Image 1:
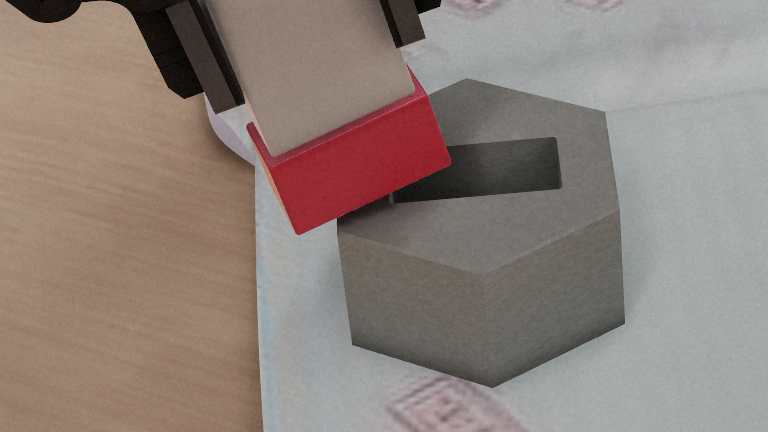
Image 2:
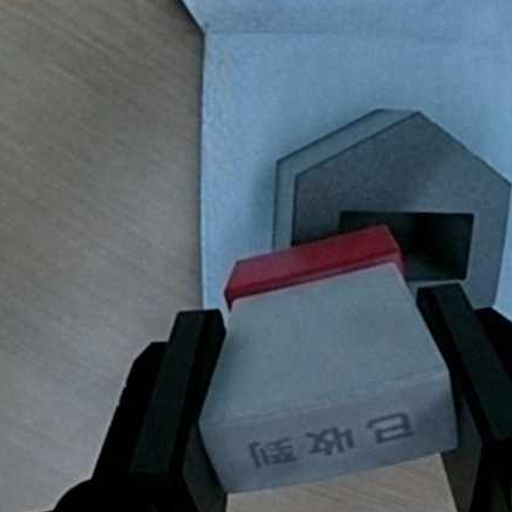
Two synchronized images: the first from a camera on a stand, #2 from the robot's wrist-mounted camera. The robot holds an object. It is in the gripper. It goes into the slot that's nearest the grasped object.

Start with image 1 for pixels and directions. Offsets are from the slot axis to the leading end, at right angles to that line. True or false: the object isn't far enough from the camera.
True
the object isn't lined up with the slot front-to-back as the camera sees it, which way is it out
forward, toward the camera
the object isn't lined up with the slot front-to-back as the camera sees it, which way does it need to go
back, away from the camera
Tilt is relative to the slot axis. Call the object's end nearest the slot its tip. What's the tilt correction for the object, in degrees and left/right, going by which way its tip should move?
11° left
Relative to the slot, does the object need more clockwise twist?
Yes.
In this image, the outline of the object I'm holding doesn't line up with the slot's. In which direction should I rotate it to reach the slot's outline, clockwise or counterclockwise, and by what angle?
Clockwise, 18°.
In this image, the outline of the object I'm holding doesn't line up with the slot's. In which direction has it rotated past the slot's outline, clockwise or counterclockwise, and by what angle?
Counterclockwise, 18°.
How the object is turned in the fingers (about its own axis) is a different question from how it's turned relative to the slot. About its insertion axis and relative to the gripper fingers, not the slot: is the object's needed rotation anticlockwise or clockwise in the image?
clockwise
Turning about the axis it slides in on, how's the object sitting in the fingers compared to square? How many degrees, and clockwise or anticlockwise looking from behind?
8 degrees anticlockwise
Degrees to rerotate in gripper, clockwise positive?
+8°
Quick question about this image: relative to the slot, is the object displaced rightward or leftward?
It's displaced leftward.
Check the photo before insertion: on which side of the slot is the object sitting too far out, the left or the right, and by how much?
The left, 25.0 mm
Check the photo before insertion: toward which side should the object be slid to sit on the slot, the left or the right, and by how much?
The right, 25.0 mm
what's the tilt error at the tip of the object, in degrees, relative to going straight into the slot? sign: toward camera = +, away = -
-2°
